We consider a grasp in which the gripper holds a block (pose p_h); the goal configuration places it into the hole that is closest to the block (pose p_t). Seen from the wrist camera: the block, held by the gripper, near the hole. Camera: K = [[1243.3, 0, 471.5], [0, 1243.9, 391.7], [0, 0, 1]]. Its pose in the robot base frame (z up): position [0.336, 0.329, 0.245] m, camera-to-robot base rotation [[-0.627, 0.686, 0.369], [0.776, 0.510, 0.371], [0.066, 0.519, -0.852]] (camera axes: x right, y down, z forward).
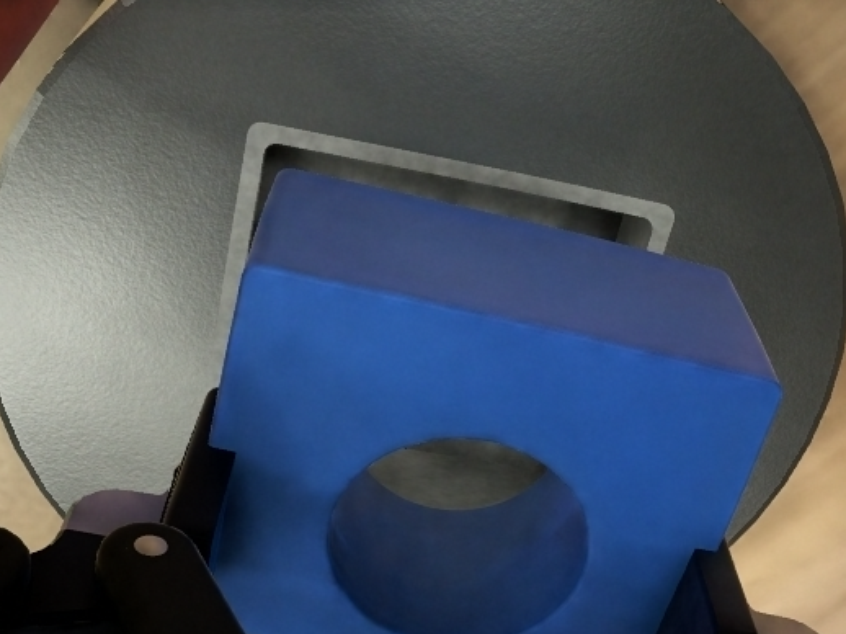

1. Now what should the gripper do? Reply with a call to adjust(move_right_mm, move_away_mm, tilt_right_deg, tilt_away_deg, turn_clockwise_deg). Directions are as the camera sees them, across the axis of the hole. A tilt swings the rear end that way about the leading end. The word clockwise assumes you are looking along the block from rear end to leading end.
adjust(-5.0, 9.5, 3, 2, -1)

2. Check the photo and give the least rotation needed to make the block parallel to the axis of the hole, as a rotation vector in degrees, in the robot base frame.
[-3, -1, 0]

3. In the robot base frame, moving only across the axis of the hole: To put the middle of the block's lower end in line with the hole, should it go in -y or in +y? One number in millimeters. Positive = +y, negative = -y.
2.7

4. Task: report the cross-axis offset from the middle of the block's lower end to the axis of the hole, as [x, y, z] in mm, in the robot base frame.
[10.4, 2.7, 0.0]

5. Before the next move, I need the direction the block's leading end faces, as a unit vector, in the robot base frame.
[-0.01, 0.06, -1.00]

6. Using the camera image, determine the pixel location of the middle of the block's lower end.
[455, 416]

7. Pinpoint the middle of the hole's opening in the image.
[423, 354]

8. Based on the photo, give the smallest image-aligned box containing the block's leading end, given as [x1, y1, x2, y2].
[206, 161, 737, 621]

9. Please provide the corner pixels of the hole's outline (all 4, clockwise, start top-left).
[264, 139], [658, 219], [554, 529], [210, 476]

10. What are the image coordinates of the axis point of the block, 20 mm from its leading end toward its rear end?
[456, 480]

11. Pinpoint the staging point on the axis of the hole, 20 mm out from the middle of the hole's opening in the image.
[427, 406]

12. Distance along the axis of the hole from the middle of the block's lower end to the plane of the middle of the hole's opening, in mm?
39.3 mm

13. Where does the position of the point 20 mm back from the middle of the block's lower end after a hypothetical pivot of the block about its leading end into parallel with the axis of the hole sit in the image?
[462, 483]

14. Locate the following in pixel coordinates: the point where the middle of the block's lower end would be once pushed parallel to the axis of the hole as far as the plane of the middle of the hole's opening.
[444, 310]

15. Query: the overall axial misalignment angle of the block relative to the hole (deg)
3
